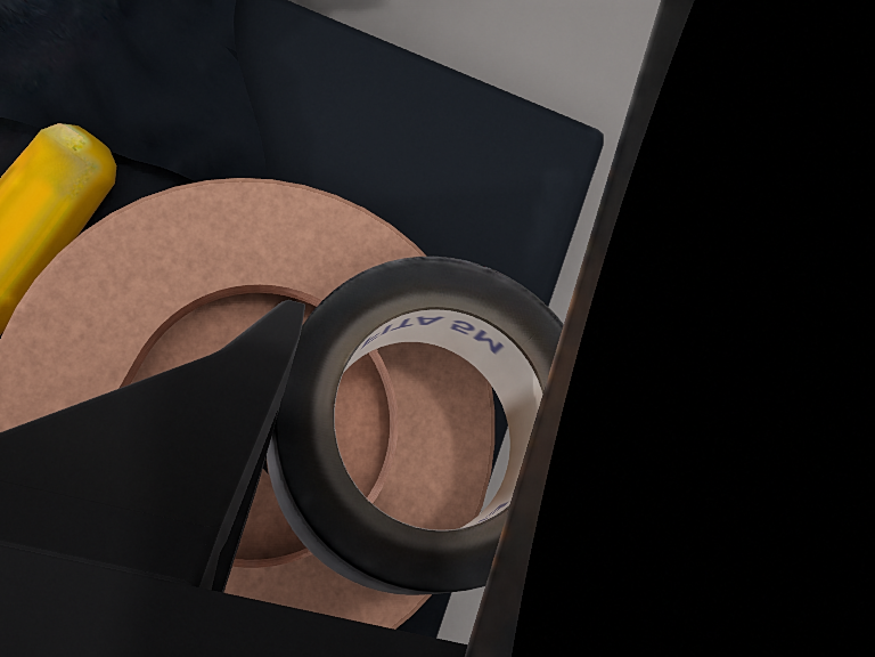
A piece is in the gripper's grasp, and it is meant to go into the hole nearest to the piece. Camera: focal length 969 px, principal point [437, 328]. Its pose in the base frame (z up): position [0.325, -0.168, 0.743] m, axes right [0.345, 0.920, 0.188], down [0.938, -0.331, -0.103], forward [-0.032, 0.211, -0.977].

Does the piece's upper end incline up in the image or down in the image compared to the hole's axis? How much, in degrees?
up, 9°
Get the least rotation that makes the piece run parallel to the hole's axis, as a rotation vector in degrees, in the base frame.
[5, 8, 0]
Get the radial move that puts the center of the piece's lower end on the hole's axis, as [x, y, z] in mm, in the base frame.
[-11.0, -22.5, 0.0]
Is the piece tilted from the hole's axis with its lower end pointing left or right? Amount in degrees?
left, 2°
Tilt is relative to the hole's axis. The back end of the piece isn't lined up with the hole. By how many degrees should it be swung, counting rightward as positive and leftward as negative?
-2°
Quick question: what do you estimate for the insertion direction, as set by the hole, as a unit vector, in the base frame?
[0.00, 0.00, -1.00]
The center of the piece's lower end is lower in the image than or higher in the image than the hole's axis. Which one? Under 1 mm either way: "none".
lower
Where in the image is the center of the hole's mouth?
[250, 425]
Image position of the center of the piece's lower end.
[406, 439]
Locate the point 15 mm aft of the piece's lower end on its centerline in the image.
[425, 423]
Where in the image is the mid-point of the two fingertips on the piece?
[449, 379]
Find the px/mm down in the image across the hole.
5.6
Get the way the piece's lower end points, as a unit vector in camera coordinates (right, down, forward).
[-0.22, 0.26, 0.94]
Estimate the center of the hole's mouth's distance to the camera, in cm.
17.7 cm
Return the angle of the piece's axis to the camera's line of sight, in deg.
14°
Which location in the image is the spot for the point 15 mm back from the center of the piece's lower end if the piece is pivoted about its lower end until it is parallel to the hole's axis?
[422, 440]
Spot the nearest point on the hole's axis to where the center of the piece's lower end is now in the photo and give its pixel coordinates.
[250, 424]
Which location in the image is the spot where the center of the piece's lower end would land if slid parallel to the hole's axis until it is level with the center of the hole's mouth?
[388, 438]
